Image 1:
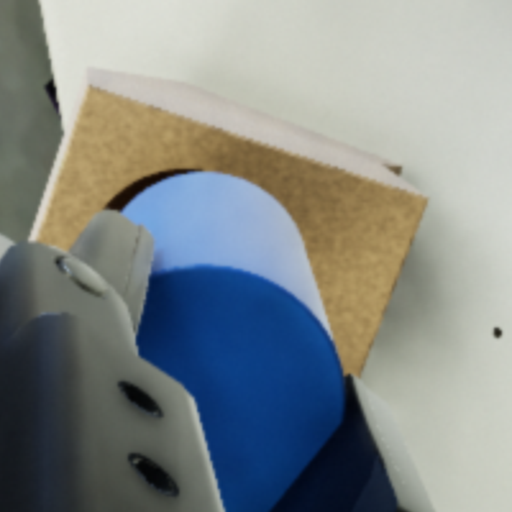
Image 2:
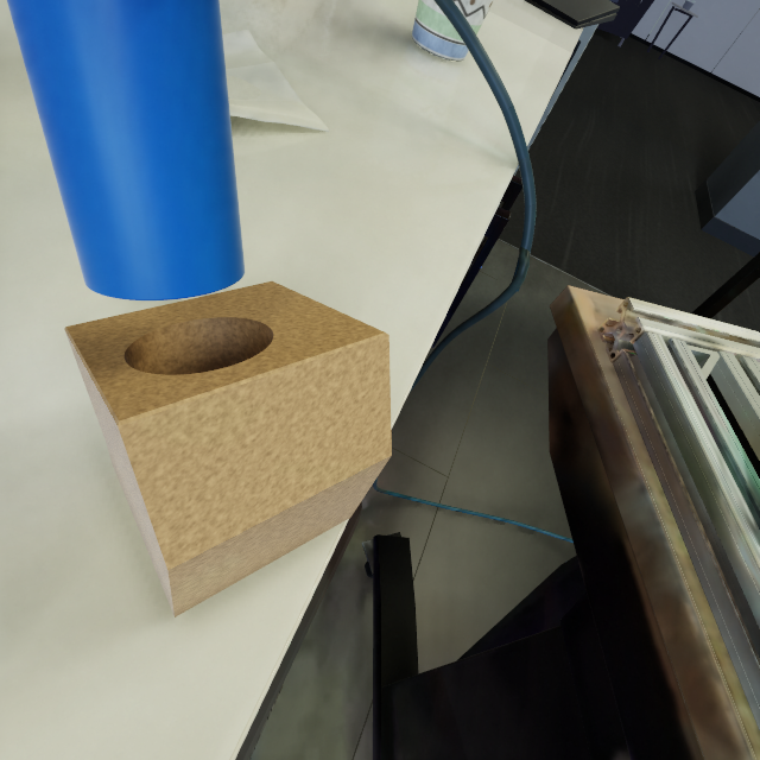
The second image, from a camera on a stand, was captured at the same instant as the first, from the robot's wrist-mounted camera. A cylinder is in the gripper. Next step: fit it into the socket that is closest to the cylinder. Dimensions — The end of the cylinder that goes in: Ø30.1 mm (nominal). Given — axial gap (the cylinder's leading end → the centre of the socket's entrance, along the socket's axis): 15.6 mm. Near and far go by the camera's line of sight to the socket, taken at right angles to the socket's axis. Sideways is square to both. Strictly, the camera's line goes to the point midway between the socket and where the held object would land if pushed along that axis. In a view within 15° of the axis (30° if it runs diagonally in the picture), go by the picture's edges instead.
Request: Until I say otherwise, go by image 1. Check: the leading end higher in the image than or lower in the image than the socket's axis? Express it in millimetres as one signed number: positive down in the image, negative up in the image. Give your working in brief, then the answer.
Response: Leading end at (203, 271), socket at (183, 265)
Gap along the axis ≈ 15.6 mm
Pushed straight in, it lands at (194, 248)
Its miss has a component of 17.0 px up in the image
Scale that way ≈ 6.16 px/mm
Offset = 17.0 / 6.16 = 2.8 mm
Final answer: -2.8
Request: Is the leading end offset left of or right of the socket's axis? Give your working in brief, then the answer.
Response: Leading end at (203, 271), socket at (183, 265)
Gap along the axis ≈ 15.6 mm
Pushed straight in, it lands at (194, 248)
Its miss has a component of 11.1 px right
Scale that way ≈ 6.32 px/mm
Offset = 11.1 / 6.32 = 1.8 mm
Final answer: right
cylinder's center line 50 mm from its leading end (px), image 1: (205, 380)
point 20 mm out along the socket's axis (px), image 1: (193, 296)
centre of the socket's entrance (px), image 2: (201, 342)
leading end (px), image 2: (169, 274)
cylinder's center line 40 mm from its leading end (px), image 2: (124, 32)
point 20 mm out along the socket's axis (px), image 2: (181, 251)
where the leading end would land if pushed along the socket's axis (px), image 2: (186, 345)
